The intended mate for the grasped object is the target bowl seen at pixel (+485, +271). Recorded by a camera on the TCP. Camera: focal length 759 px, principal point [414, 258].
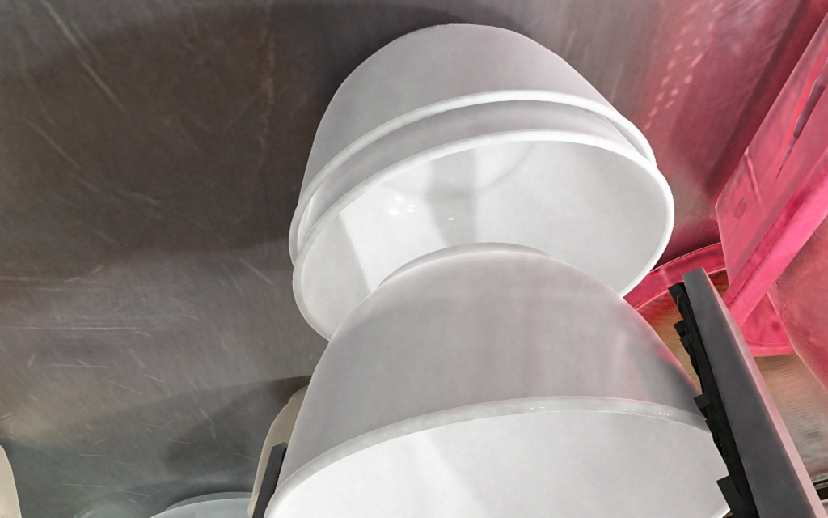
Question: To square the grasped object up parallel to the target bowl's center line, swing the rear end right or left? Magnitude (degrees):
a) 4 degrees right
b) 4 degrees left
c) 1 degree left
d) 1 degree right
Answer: a
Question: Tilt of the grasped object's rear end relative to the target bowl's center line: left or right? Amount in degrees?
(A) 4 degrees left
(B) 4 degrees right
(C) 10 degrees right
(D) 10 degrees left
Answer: A
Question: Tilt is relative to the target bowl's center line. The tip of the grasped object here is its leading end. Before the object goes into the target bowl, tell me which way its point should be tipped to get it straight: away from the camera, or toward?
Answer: Toward
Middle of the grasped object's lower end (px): [472, 311]
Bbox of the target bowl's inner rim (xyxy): [301, 140, 667, 360]
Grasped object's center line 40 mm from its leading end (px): [498, 474]
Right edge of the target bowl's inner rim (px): [668, 224]
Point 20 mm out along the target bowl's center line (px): [505, 343]
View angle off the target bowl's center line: 58 degrees
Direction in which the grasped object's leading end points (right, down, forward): [-0.08, -0.77, 0.63]
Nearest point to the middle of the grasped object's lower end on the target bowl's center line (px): [494, 305]
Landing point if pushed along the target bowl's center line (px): [464, 277]
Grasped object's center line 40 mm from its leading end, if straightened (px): [514, 477]
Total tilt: 7 degrees
